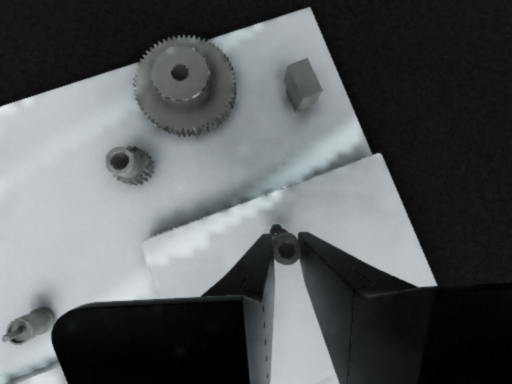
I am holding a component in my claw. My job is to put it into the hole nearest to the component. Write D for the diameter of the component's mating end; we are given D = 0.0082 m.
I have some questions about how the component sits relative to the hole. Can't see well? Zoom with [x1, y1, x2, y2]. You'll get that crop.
[240, 190, 340, 290]
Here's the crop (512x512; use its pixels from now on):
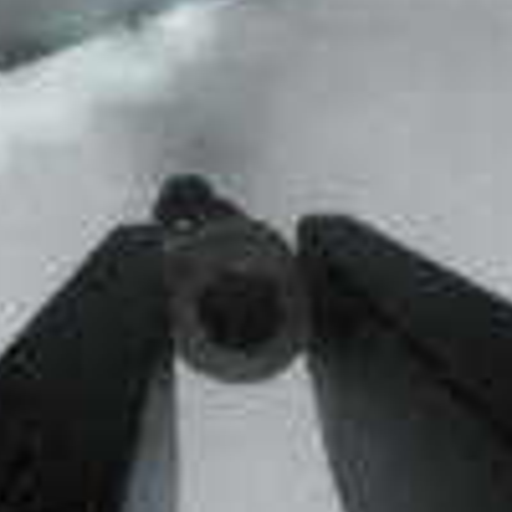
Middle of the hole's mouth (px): x=194, y=212
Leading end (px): x=212, y=236
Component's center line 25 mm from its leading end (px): x=235, y=299
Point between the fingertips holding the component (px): x=217, y=277
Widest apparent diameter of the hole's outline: 82 px
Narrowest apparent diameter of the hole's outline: 79 px
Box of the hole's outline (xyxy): [153, 171, 234, 253]
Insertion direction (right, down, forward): [-0.03, 0.09, 1.00]
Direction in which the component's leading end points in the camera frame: [0.03, -0.03, 1.00]
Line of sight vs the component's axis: 13 deg
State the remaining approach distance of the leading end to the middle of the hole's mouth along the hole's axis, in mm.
Can't tell exactly from nearly end-on: probably 0 to 11 mm. A look from the side would help.
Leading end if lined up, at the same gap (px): x=202, y=217
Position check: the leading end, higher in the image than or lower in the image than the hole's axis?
Lower
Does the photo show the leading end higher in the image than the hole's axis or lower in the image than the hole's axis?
Lower
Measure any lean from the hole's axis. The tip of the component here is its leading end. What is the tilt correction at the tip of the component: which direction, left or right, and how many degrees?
Left, 3°
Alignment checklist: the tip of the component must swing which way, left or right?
left
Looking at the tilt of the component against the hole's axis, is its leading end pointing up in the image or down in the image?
Up
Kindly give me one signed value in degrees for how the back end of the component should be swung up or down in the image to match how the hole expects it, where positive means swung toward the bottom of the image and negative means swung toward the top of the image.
-7°
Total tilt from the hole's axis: 8 deg
